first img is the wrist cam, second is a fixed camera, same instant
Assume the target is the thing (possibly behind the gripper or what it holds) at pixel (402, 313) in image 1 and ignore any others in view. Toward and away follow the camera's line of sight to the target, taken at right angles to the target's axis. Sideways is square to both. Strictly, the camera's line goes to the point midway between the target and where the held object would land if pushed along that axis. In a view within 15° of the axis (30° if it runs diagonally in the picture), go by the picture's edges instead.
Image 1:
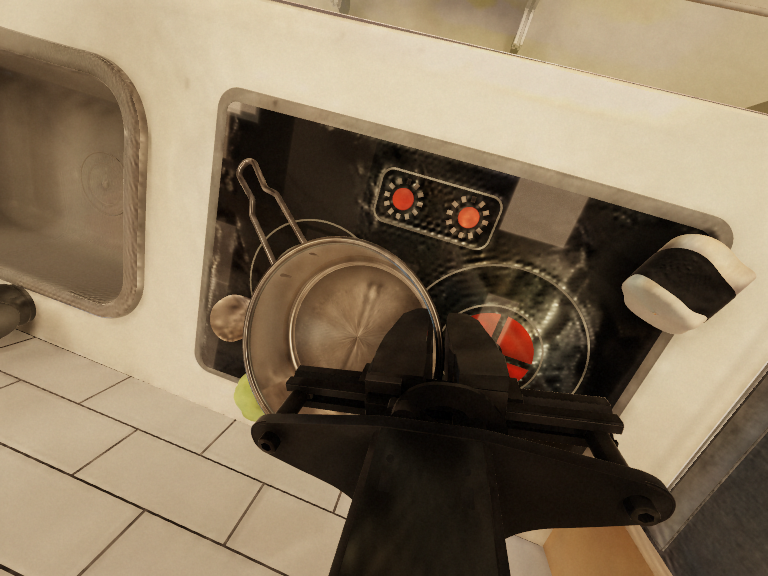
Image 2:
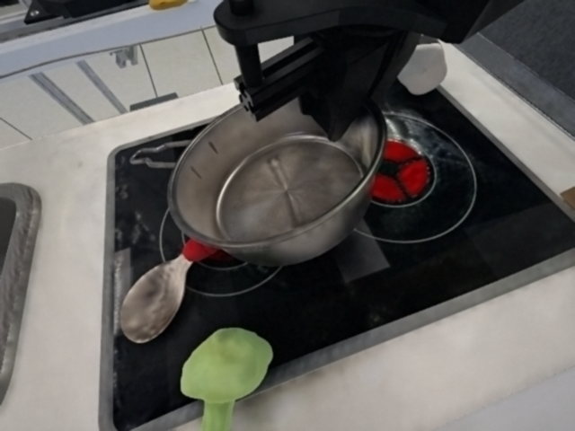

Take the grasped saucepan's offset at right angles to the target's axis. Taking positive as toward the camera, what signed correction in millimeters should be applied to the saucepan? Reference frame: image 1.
+15.1 mm
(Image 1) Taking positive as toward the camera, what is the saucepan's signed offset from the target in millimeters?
-15.1 mm
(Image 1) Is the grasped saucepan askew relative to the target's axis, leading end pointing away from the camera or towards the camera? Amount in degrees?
away, 11°
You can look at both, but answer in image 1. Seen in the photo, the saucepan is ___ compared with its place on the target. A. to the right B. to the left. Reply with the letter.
B
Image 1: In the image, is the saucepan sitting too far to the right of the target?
No
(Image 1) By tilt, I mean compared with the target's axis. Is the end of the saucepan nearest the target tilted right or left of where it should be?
right
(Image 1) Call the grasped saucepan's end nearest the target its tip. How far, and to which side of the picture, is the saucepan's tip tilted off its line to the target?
11° to the right
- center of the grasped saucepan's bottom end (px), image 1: (358, 336)
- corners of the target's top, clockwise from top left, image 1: (228, 95), (726, 233), (553, 502), (200, 364)
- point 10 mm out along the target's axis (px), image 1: (400, 319)
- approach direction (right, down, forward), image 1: [0.19, -0.24, 0.95]
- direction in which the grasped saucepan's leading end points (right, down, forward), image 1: [0.27, 0.02, 0.96]
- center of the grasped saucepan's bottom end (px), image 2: (286, 191)
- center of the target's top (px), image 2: (309, 187)
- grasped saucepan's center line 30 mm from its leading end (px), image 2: (266, 148)
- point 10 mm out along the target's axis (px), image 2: (310, 178)
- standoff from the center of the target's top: 24.3 mm
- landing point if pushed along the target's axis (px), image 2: (289, 210)
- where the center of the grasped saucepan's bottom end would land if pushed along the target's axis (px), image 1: (368, 321)
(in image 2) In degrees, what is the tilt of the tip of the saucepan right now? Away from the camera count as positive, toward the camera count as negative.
-9°
